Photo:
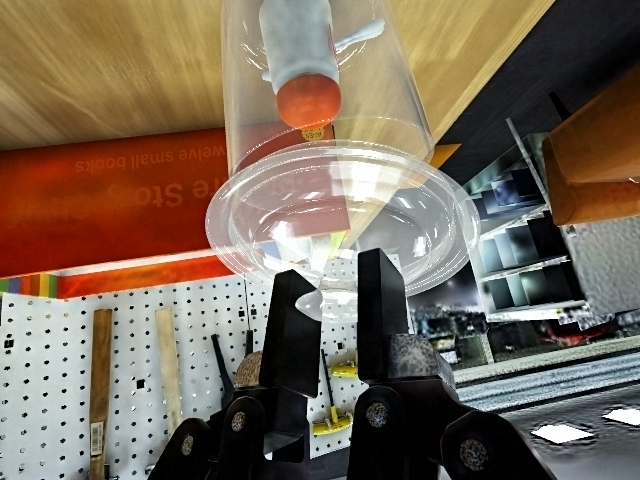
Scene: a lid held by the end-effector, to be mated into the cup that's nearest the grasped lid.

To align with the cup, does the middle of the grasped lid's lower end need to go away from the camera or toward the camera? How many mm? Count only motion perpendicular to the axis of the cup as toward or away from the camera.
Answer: away, 17.3 mm
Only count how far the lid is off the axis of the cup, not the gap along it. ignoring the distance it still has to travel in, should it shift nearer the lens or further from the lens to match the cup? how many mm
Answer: further from the lens, 17.3 mm
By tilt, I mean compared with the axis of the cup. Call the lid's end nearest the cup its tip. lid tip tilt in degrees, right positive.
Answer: 9
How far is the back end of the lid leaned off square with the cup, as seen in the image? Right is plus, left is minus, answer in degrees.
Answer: -9°
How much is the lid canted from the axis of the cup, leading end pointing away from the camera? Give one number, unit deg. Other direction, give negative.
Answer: +21
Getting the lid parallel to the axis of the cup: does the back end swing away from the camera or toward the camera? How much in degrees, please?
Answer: away, 21 degrees
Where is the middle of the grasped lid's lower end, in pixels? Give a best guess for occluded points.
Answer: (339, 227)
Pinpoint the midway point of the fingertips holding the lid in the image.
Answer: (336, 275)
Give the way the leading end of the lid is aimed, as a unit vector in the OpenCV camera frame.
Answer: [0.05, -0.83, 0.56]
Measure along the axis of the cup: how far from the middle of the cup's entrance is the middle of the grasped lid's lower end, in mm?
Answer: 28.3 mm
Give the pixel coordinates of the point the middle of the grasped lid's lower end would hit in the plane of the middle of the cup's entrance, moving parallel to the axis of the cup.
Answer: (327, 160)
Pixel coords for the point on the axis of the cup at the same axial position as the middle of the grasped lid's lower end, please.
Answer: (343, 238)
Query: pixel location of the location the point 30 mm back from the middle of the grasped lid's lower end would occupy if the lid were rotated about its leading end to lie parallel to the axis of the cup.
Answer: (354, 307)
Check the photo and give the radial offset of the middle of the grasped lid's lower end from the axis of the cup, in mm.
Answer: 17.3 mm
